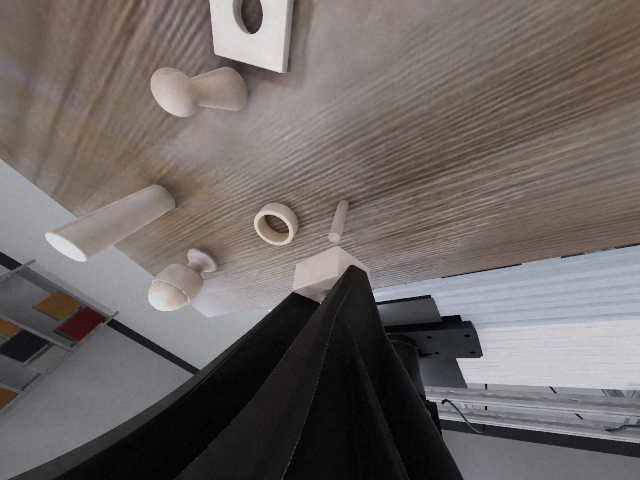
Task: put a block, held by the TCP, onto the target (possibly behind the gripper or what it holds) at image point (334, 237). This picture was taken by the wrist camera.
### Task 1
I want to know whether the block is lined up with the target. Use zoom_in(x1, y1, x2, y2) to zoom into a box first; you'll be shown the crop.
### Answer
zoom_in(280, 200, 390, 310)
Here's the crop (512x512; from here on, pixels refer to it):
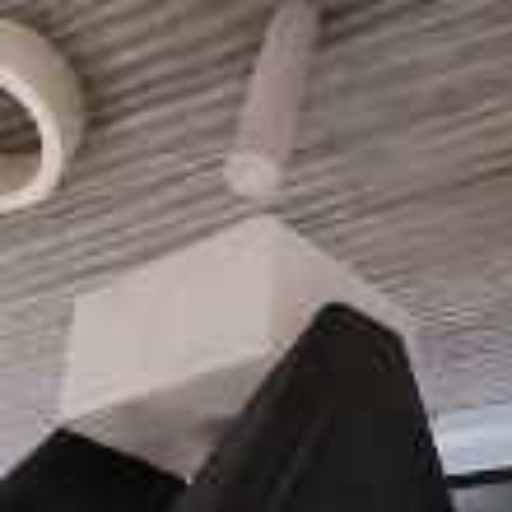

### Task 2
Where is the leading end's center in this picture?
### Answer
[244, 309]

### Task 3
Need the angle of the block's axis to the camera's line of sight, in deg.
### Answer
61 degrees

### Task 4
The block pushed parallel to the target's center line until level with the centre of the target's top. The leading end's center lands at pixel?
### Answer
[283, 151]

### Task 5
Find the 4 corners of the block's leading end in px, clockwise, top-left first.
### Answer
[69, 299], [265, 209], [422, 319], [229, 382]

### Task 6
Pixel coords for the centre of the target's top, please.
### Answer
[251, 176]

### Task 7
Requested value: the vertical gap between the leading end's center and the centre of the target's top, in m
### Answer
0.032 m

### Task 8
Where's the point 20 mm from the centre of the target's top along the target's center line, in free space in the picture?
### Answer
[226, 267]

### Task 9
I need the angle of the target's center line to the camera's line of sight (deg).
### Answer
39 degrees

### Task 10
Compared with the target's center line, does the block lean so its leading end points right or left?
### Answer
left

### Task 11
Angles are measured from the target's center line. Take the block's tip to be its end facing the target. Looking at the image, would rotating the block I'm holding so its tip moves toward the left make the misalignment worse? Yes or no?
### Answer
Yes

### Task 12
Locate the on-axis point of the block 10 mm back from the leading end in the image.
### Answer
[242, 388]

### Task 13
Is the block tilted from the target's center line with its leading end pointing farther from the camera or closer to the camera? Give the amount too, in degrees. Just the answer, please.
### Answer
closer, 14 degrees

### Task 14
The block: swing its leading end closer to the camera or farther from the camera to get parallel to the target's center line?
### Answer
farther

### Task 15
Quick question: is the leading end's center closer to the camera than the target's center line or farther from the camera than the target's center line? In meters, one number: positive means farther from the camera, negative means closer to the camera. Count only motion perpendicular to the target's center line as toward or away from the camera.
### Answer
-0.006

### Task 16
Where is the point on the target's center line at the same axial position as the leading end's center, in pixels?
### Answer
[207, 334]
